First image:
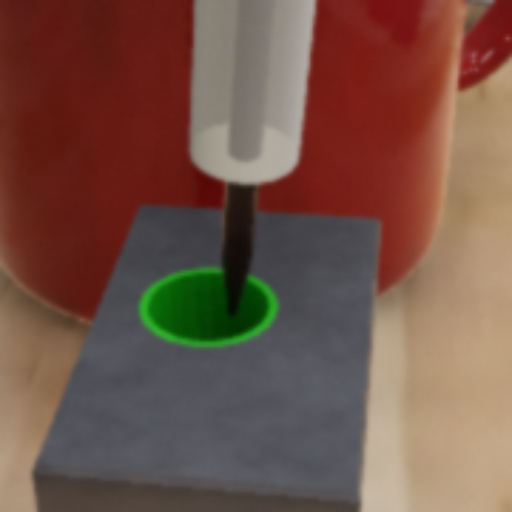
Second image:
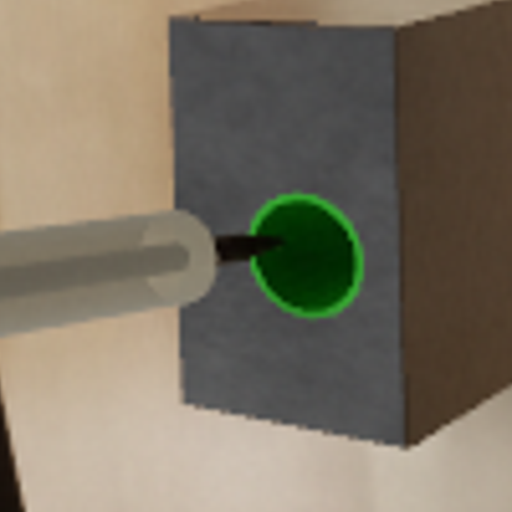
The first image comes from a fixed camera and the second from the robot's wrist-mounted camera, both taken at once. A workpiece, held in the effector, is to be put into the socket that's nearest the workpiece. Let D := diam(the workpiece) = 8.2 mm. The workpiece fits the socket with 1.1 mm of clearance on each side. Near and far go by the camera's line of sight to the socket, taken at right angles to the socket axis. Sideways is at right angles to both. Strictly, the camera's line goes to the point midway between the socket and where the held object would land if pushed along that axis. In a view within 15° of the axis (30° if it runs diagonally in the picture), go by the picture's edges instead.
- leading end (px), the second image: (281, 241)
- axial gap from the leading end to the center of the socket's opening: 0.2 mm
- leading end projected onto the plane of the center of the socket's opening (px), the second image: (282, 240)
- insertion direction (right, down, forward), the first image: [0.02, 0.82, 0.58]
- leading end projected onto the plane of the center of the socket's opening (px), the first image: (232, 315)
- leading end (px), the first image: (232, 313)
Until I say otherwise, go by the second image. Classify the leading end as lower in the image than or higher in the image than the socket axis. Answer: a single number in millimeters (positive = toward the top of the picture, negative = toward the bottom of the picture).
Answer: +2.0
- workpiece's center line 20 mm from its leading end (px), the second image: (149, 261)
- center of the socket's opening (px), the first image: (208, 305)
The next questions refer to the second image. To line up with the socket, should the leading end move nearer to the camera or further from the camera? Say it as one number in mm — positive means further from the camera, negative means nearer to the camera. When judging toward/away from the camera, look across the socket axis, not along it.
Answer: -1.5
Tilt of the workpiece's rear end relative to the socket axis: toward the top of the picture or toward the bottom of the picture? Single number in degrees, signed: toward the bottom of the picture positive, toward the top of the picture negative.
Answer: -8
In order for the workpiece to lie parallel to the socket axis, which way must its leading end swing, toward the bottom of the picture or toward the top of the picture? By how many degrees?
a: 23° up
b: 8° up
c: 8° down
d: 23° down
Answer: b
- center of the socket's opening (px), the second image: (304, 255)
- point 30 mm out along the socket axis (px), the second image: (125, 332)
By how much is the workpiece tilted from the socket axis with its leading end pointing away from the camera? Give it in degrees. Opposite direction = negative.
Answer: -2
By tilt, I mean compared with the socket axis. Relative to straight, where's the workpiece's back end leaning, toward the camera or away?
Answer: It's leaning away from the camera.
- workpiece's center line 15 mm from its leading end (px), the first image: (243, 163)
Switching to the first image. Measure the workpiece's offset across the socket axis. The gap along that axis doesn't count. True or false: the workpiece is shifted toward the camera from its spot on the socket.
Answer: True
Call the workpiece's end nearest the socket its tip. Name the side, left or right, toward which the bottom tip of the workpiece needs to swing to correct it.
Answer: right
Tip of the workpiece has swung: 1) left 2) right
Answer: 1
